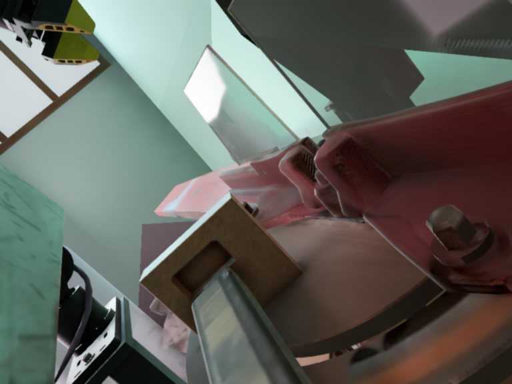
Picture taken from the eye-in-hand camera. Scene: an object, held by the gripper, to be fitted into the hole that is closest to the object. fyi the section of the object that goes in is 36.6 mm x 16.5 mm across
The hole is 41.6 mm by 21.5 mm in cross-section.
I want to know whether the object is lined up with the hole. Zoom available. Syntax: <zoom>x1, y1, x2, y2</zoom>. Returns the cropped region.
<zoom>100, 164, 320, 384</zoom>
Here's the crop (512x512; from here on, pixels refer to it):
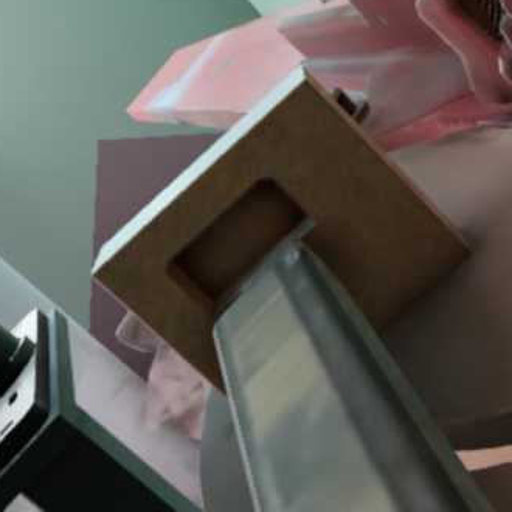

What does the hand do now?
Tilt the object's rear end 11.5° to the left and 6.1° further from the camera, pivoting on its leading end. Roll it 2.1° clockwise, as seen from its rear end. Shift the object 9.1 mm to the left and 14.7 mm nearer to the camera. Then guide it straight in.

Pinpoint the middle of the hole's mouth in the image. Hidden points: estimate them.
[238, 246]

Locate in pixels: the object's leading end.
[271, 299]

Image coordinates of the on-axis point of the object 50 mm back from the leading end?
[319, 370]

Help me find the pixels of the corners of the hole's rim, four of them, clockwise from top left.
[159, 269], [266, 172], [317, 223], [212, 319]

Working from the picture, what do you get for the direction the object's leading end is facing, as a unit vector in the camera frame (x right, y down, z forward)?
[-0.32, -0.08, 0.94]

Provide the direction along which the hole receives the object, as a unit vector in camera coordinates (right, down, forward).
[-0.12, -0.19, 0.97]

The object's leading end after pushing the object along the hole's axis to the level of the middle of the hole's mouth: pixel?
[271, 292]

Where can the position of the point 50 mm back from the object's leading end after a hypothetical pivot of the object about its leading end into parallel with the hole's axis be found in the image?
[276, 397]

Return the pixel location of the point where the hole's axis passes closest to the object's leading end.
[238, 252]

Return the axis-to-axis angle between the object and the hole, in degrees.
13.0°
